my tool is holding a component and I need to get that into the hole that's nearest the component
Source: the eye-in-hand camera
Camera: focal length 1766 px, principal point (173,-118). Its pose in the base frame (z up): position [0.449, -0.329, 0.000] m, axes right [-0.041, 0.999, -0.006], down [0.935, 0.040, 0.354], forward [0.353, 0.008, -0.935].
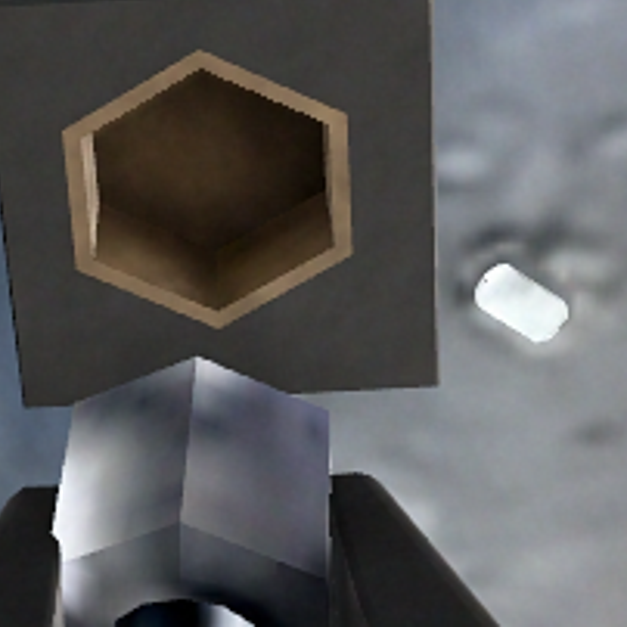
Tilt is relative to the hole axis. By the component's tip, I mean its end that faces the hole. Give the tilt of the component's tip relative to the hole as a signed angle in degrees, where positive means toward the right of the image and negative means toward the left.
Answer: +5°
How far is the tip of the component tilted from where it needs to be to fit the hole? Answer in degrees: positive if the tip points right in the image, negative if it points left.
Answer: +5°
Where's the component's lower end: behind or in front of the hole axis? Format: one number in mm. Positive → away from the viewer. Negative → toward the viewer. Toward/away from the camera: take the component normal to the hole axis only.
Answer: 8.0
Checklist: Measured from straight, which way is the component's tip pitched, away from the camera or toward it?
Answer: The tip is pitched 13° toward the camera.
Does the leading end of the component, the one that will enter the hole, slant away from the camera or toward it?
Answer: toward
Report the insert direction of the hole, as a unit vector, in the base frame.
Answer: [0.00, 0.00, -1.00]
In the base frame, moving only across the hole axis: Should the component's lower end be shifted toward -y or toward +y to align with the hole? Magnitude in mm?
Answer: +y, 0.1 mm
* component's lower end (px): (204,455)
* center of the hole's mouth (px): (209,193)
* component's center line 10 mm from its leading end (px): (190,607)
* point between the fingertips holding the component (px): (196,562)
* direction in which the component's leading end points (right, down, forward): [0.09, -0.55, 0.83]
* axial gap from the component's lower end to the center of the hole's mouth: 16.3 mm
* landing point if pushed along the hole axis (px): (202,297)
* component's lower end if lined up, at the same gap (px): (212,341)
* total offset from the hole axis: 8.0 mm
